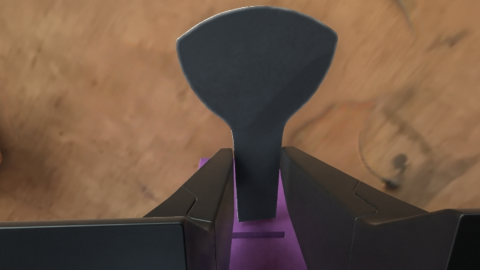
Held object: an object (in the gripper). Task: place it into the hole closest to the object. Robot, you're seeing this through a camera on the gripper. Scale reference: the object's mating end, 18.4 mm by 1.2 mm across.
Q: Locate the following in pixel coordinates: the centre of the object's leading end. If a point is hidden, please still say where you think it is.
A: (256, 219)
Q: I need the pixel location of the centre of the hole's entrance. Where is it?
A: (255, 235)
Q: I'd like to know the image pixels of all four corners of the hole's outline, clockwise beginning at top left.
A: (226, 232), (284, 231), (286, 237), (226, 238)
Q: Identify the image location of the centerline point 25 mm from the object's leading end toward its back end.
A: (257, 157)
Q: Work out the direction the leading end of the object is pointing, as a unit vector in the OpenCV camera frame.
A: [0.03, 0.94, 0.34]
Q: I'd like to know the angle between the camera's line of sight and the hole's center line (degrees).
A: 50
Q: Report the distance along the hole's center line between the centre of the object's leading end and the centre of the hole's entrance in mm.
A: 1.8 mm
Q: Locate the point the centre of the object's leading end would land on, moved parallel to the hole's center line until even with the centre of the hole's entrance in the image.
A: (256, 223)
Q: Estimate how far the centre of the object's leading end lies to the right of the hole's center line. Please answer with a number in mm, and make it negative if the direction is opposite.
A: 0.4
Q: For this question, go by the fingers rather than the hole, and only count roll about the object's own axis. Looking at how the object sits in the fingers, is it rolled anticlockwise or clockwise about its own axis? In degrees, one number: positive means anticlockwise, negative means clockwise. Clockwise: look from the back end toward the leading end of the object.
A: 7
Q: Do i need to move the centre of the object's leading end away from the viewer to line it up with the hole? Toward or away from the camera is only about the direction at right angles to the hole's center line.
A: no
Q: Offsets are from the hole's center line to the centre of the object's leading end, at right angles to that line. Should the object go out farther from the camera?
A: No
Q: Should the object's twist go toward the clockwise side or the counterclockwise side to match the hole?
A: clockwise
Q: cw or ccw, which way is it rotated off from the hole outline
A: ccw
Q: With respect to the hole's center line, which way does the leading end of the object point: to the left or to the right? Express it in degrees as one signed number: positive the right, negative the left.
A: 0
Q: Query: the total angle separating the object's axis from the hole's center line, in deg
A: 1
